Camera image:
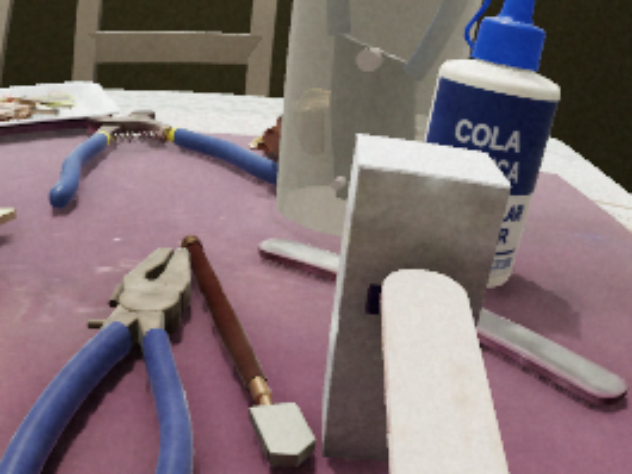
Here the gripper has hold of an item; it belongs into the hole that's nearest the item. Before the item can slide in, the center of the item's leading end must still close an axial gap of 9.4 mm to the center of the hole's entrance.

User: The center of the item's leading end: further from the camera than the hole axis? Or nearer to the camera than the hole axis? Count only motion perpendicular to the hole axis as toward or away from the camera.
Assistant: nearer

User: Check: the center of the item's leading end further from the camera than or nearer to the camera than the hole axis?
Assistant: nearer

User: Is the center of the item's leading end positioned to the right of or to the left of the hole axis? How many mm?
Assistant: right, 2.8 mm

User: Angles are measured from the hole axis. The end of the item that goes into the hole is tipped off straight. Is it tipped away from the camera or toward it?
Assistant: toward

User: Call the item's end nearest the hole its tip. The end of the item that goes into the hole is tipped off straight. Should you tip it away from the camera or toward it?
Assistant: away
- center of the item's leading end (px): (421, 276)
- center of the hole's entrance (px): (415, 304)
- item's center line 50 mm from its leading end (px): (441, 420)
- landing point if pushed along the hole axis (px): (417, 261)
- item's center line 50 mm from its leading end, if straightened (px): (450, 396)
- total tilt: 6.4 deg
